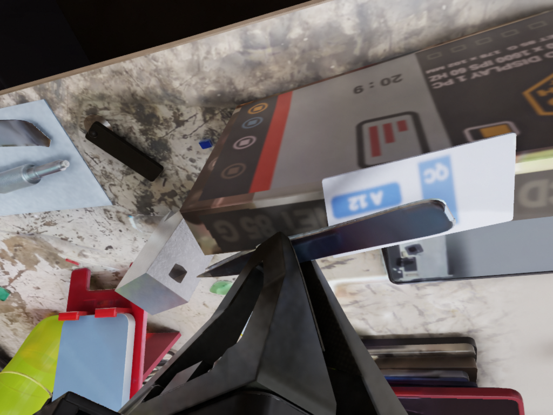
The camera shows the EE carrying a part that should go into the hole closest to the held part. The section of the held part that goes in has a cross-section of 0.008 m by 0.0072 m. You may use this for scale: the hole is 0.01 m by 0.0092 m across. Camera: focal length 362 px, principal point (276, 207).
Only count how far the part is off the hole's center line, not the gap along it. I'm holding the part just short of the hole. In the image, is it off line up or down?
down
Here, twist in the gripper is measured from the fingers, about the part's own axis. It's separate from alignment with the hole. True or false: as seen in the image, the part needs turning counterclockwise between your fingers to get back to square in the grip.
True
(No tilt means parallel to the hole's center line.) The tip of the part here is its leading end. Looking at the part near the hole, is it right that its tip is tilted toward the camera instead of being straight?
No
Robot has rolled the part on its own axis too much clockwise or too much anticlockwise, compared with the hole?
clockwise
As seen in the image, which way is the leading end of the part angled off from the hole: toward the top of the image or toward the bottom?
top
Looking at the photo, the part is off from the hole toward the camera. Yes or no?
No
